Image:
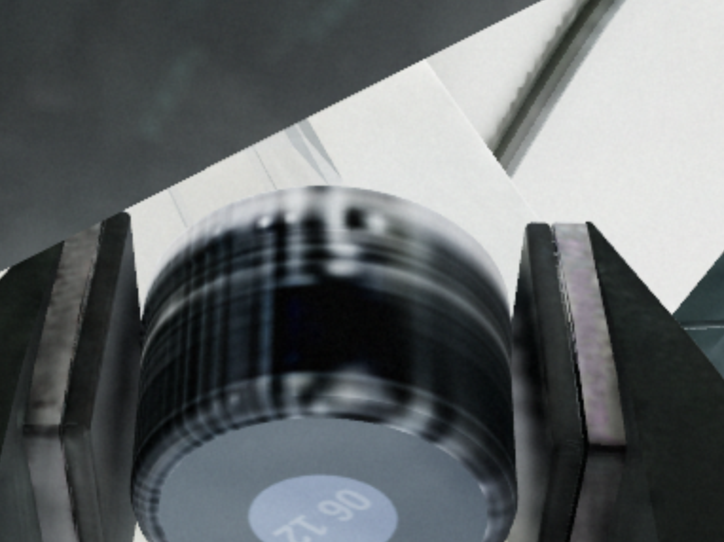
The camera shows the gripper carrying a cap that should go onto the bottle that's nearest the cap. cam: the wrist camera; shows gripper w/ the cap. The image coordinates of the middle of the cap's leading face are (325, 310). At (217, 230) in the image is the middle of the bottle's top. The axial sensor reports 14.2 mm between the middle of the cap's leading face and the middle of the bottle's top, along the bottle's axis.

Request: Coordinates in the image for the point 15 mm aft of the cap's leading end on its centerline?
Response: (322, 459)
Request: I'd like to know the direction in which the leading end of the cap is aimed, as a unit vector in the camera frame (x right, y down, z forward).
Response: [0.04, -0.61, 0.80]
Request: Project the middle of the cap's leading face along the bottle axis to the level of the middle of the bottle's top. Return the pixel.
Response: (260, 188)
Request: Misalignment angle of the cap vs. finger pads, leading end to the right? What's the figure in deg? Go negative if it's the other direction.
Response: 0
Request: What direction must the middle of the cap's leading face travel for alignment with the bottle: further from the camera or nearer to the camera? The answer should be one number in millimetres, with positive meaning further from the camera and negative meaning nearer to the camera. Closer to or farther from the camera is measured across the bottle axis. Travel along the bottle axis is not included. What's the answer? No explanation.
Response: +2.9
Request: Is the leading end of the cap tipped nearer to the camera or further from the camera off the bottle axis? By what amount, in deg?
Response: 16 deg further
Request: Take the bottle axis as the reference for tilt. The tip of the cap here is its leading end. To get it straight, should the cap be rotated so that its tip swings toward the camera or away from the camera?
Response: Toward the camera
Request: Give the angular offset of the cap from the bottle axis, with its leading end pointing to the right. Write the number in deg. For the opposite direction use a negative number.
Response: +23
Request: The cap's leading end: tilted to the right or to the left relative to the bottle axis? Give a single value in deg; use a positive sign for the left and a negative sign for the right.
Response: -23
